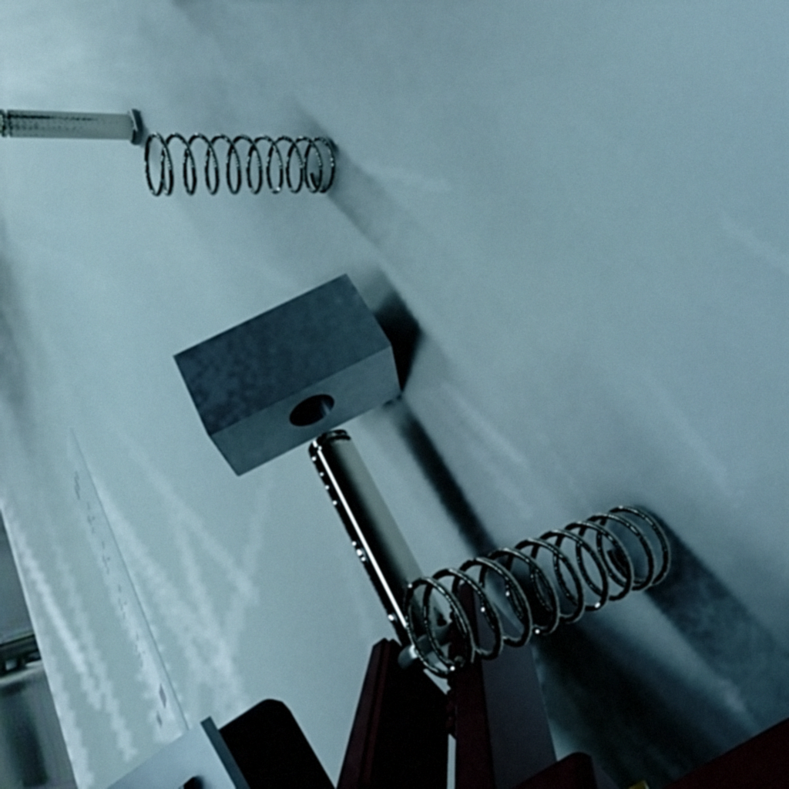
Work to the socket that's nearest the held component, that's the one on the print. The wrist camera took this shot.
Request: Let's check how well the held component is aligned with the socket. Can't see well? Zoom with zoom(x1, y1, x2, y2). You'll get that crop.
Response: zoom(260, 350, 550, 640)
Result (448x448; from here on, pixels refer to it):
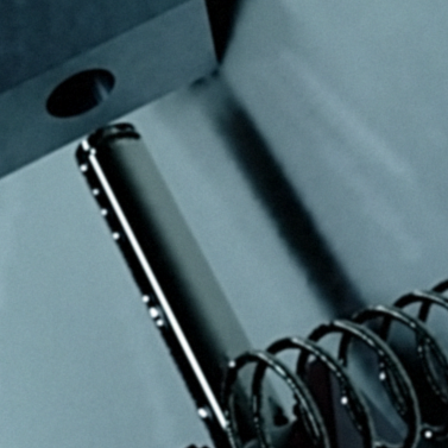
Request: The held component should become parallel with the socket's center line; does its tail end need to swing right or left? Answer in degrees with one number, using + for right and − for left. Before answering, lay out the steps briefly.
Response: Leading end at (105, 143)
50 mm back along its center line: (242, 412)
If it were straight, that would be at (248, 409)
The difference has a component of 6.5 px left
At about 6.88 px/mm, that's 6.5 / 6.88 = 0.9 mm
Its tail end leans asin(0.9 / 50) = 1° that way, so its leading end points right
=> 1
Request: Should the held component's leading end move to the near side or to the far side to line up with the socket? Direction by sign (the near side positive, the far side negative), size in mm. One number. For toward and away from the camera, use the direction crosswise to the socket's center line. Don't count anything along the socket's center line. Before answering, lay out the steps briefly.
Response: Leading end at (105, 143), socket at (80, 93)
Gap along the axis ≈ 7.5 mm
Pushed straight in, it lands at (87, 108)
Its miss has a component of 16.4 px to the far side
Scale that way ≈ 3.01 px/mm
Offset = 16.4 / 3.01 = 5.4 mm
=> 5.4
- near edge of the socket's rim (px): (71, 76)
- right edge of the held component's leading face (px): (137, 126)
